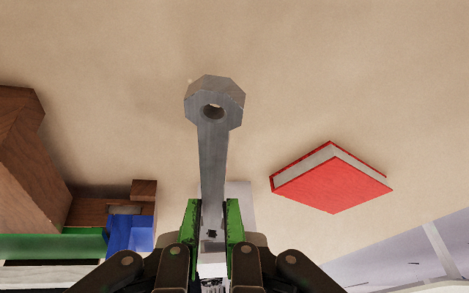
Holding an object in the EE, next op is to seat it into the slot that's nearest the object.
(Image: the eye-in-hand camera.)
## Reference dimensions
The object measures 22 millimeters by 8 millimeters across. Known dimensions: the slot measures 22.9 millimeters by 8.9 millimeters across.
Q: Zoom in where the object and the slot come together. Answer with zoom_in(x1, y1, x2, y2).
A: zoom_in(170, 170, 270, 270)
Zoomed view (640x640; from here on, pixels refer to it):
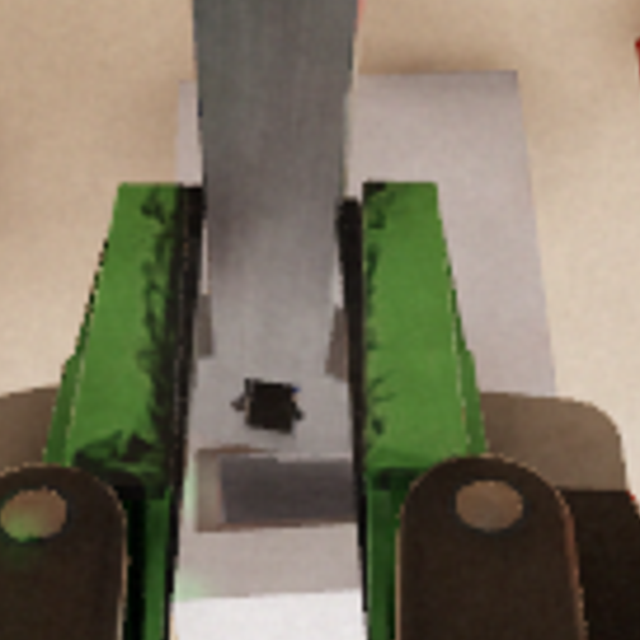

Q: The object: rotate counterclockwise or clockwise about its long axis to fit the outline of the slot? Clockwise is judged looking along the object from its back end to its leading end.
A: counterclockwise

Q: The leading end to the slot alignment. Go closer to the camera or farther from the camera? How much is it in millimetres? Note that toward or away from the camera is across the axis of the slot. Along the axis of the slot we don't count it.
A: 1.7 mm closer

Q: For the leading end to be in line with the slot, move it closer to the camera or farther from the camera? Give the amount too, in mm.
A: 1.7 mm closer

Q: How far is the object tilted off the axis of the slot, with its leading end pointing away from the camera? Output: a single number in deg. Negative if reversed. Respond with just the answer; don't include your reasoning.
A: 1.0

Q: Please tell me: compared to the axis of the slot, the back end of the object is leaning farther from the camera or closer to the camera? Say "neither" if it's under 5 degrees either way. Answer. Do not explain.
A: neither
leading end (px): [273, 417]
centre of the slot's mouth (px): [303, 484]
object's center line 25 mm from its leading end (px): [275, 345]
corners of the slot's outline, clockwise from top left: [215, 455], [387, 445], [391, 513], [215, 523]
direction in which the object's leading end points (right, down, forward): [-0.07, 0.59, 0.81]
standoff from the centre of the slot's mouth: 22.0 mm
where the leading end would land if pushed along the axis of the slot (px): [274, 472]
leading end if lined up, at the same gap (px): [304, 430]
